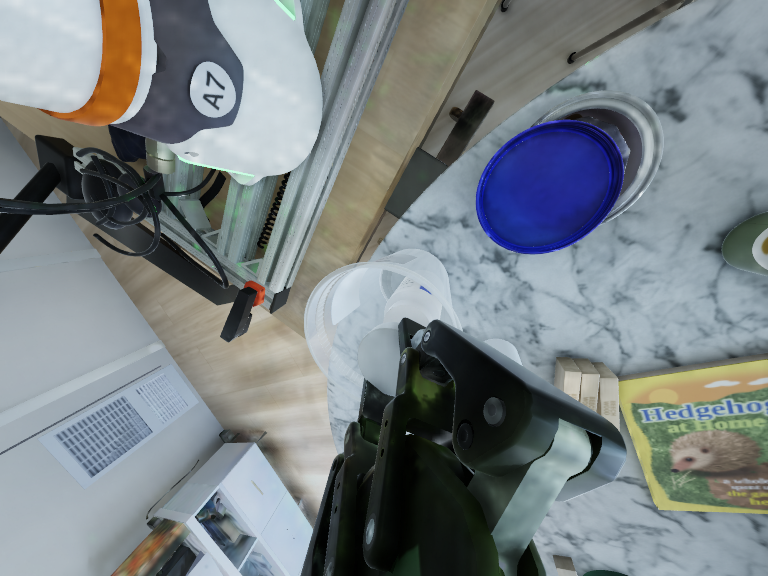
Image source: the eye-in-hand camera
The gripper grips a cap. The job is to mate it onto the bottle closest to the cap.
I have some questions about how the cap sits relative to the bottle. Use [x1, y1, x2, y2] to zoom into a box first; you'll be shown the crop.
[350, 280, 470, 400]
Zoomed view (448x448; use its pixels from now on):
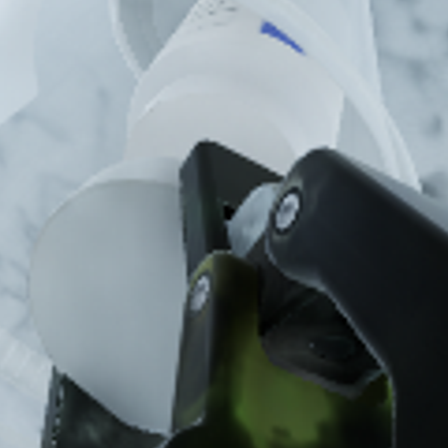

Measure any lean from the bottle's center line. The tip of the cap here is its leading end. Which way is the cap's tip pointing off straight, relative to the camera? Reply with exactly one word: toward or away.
away

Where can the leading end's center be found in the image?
(170, 277)

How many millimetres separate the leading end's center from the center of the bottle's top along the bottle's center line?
36.9 mm

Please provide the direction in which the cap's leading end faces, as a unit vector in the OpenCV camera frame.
[0.36, -0.17, 0.92]

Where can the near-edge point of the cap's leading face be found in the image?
(218, 171)

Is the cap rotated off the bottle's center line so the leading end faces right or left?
Right

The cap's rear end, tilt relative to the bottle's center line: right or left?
Left

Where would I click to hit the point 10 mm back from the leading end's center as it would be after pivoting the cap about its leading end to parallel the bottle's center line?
(156, 311)

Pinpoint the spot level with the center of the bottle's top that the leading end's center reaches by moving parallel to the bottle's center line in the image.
(211, 180)

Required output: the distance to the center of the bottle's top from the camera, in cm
19.5 cm

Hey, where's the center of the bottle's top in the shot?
(210, 177)
